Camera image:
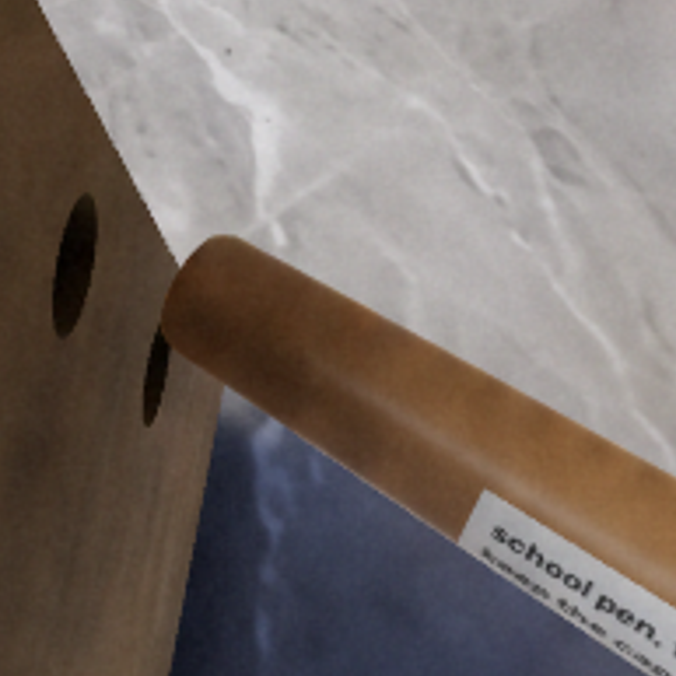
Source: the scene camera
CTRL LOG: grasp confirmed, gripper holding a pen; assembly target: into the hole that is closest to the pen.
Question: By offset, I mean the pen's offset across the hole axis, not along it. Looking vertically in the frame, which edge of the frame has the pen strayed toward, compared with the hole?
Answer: The top edge

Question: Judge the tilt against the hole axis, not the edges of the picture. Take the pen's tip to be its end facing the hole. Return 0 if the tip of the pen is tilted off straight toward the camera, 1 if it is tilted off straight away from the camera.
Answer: 1

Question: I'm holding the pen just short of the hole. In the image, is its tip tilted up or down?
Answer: Up

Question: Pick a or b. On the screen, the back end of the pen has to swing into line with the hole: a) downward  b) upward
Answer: b
